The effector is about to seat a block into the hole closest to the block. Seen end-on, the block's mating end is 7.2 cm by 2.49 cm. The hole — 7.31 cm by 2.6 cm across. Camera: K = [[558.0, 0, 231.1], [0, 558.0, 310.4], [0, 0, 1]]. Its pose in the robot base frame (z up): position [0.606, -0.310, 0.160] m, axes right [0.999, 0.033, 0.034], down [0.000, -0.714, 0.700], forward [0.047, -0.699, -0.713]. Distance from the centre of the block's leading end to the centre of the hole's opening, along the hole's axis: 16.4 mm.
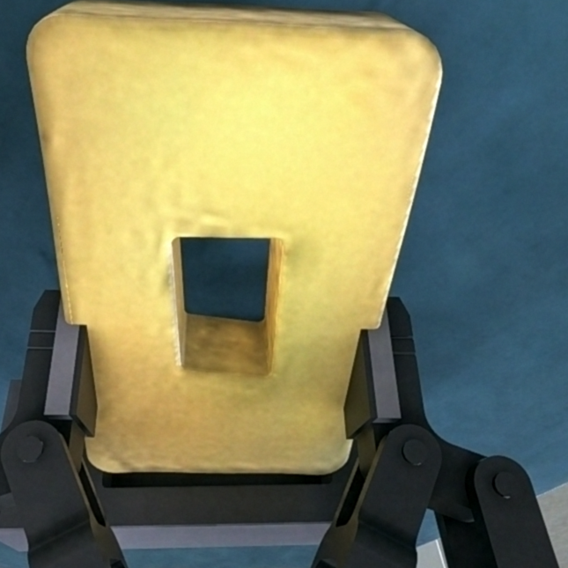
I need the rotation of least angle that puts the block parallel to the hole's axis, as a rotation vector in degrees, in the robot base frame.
[23, 0, 1]

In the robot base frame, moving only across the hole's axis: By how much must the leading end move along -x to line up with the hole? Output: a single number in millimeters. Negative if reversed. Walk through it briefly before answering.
Move right ≈ -0.1 mm, along [1.00, -0.02, 0.07]
Move farther from the camera ≈ 4.4 mm, along [0.07, 0.24, -0.97]
x: -0.1 × 1.0 + 4.4 × 0.07 = 0.2 mm
Final answer: -0.2

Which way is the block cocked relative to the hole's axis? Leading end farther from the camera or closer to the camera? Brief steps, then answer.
Leading end at (218, 442)
50 mm back along its center line: (224, 304)
If it were straight, that would be at (223, 370)
The difference has a component of 74.4 px farther from the camera
At about 3.74 px/mm, that's 74.4 / 3.74 = 19.9 mm
Its rear end leans asin(19.9 / 50) = 23° that way, so its leading end points closer to the camera
Final answer: closer

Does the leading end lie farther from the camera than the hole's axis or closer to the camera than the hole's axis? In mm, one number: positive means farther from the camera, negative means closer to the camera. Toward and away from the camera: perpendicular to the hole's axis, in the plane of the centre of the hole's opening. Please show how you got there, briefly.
Leading end at (218, 442), hole at (217, 445)
Gap along the axis ≈ 16.4 mm
Pushed straight in, it lands at (217, 458)
Its miss has a component of 13.2 px closer to the camera
Scale that way ≈ 3.03 px/mm
Offset = 13.2 / 3.03 = 4.4 mm
Final answer: -4.4

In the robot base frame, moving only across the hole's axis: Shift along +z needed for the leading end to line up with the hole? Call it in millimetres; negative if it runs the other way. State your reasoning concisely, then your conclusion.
Move right ≈ -0.1 mm, along [1.00, -0.02, 0.07]
Move farther from the camera ≈ 4.4 mm, along [0.07, 0.24, -0.97]
z: -0.1 × 0.07 + 4.4 × -0.97 = -4.3 mm
Final answer: -4.3

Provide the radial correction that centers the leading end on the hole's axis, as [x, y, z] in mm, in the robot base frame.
[0.2, 1.1, -4.2]

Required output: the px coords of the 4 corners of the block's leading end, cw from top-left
(114, 411), (319, 413), (333, 477), (101, 476)

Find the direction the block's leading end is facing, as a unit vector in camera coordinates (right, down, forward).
[-0.04, 0.82, 0.57]

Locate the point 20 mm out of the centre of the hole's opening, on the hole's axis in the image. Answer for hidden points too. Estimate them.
(219, 424)
